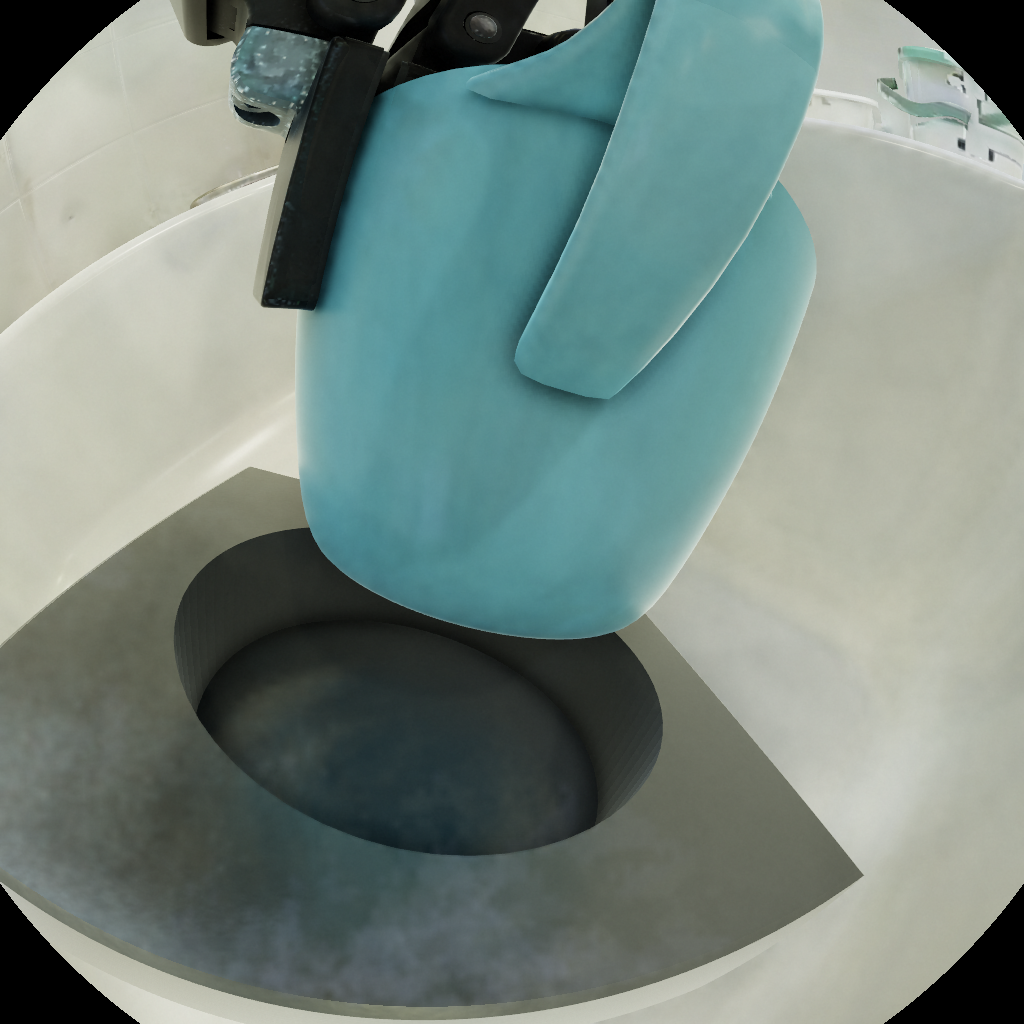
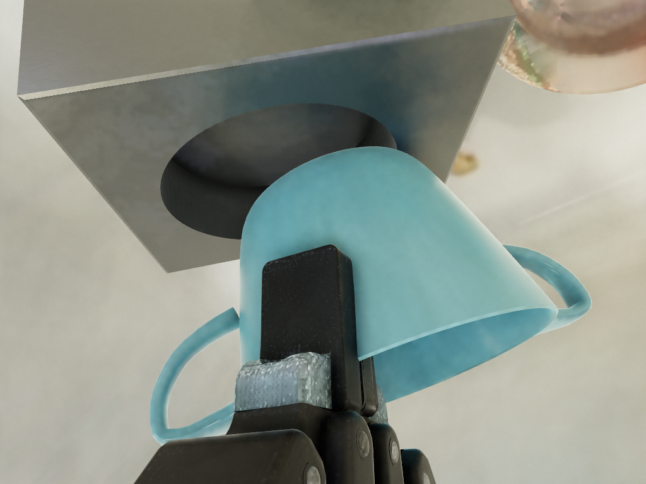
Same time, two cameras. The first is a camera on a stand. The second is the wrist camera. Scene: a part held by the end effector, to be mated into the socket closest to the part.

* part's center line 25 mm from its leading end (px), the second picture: (356, 263)

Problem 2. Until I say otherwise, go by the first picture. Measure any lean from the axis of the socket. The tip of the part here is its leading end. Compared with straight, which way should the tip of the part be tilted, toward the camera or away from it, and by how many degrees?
Away from the camera, 6°

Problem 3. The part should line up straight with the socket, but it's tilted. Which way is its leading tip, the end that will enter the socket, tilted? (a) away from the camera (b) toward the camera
b

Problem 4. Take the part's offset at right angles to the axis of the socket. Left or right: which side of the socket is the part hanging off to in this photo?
right

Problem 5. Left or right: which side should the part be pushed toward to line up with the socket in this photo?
left
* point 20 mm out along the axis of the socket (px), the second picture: (293, 235)
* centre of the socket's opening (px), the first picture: (431, 628)
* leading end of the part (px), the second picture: (332, 204)
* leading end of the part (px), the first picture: (477, 563)
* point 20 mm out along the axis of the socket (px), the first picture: (462, 517)
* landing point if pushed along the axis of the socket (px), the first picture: (468, 592)

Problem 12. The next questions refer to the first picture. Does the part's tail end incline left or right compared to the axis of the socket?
left

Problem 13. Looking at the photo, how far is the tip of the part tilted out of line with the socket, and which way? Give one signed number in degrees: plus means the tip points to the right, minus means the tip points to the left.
3°
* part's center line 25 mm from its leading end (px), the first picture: (509, 439)
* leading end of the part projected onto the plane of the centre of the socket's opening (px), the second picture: (328, 188)
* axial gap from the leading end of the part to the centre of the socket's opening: 6.5 mm

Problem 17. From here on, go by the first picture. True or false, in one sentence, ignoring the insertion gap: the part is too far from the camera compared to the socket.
True, it is too far from the camera.

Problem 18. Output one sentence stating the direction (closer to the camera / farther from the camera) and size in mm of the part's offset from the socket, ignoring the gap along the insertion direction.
The part is 17.5 mm farther from the camera.
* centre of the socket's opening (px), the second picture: (283, 185)

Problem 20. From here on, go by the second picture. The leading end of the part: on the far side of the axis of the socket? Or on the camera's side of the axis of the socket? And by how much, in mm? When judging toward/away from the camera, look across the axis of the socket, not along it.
9.4 mm to the far side

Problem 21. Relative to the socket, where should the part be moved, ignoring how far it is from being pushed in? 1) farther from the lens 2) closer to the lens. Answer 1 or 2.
2

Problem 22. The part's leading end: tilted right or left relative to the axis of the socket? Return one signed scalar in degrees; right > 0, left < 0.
-7

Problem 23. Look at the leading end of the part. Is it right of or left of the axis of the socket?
right
